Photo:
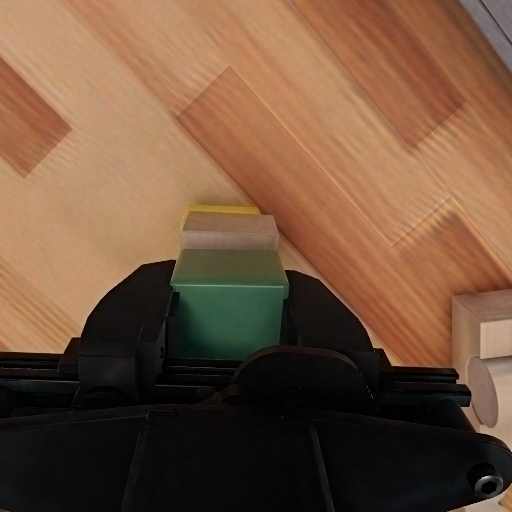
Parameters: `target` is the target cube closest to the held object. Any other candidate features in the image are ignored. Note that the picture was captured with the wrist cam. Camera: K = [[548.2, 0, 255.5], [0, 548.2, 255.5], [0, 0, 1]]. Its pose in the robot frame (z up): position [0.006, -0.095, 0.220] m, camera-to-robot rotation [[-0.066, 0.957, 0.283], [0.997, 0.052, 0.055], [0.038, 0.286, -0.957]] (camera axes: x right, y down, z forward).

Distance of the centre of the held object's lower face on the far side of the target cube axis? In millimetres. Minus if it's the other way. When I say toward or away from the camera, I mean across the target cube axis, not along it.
2

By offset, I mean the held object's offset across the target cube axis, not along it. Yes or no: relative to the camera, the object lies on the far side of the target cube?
Yes

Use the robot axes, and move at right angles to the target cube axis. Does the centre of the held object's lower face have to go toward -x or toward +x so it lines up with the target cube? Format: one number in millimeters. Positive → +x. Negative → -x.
-2

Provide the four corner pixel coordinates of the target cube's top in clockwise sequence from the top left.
(180, 230), (280, 235), (273, 324), (178, 319)

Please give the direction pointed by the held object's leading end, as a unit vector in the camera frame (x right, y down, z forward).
[-0.05, -0.30, 0.95]

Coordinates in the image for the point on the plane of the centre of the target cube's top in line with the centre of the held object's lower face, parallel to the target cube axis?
(229, 286)

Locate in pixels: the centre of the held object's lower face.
(228, 295)

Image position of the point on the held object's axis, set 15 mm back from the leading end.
(228, 315)

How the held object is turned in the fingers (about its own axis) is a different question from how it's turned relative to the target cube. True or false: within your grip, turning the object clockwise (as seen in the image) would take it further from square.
False

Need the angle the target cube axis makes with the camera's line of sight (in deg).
19

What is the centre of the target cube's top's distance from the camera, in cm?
16.9 cm

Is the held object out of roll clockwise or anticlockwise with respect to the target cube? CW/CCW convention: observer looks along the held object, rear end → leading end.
Anticlockwise

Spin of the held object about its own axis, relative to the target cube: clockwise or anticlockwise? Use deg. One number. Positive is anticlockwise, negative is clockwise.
2

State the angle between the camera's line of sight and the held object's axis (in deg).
21

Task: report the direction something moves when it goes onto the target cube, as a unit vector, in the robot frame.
[0.00, 0.00, -1.00]

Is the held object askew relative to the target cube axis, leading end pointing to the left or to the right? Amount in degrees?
1° left

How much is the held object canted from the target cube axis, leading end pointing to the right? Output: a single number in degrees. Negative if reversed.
-1

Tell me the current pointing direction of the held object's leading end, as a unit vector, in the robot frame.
[-0.01, -0.01, -1.00]

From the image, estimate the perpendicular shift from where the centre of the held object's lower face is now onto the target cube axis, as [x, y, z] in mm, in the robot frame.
[-2.5, -0.3, 0.0]

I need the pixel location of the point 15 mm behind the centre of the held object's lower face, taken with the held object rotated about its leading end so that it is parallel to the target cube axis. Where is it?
(228, 315)

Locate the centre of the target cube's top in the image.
(228, 278)

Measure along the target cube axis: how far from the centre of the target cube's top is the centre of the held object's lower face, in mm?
8 mm
